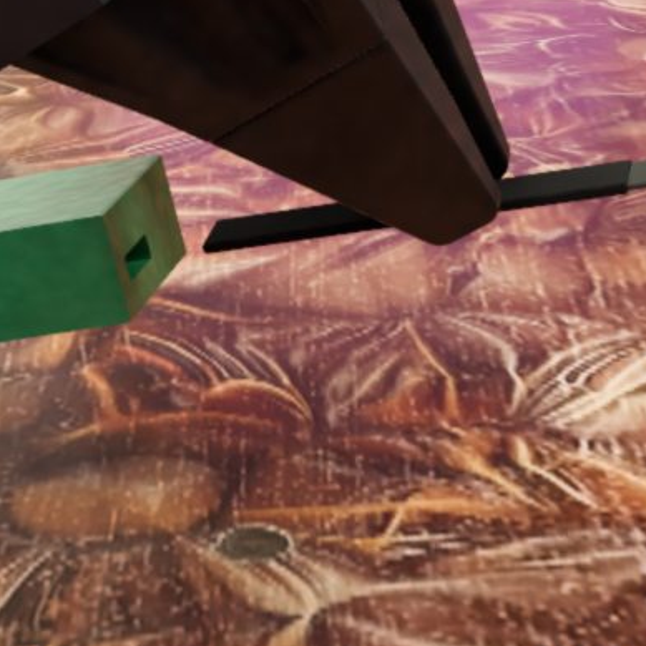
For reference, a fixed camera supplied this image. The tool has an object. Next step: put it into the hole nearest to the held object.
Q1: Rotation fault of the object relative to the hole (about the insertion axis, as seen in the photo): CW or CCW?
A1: CCW

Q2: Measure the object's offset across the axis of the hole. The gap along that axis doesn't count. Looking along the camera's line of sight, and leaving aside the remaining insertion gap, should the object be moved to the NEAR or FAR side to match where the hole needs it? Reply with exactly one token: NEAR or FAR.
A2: NEAR

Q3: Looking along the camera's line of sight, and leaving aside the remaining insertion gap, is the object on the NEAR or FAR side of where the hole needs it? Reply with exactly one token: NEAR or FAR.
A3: FAR

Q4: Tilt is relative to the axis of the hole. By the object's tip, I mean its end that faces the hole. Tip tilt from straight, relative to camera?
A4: 2° away from the camera.

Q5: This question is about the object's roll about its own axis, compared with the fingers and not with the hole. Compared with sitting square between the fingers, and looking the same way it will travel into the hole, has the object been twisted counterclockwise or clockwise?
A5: clockwise

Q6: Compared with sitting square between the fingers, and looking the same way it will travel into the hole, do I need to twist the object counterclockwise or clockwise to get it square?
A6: counterclockwise

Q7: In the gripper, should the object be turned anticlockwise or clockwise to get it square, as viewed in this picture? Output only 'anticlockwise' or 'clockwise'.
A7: anticlockwise

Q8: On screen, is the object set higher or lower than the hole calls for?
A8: higher

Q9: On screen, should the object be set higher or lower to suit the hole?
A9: lower

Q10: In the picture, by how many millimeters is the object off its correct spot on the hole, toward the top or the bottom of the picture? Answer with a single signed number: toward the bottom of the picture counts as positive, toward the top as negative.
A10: -1.2 mm
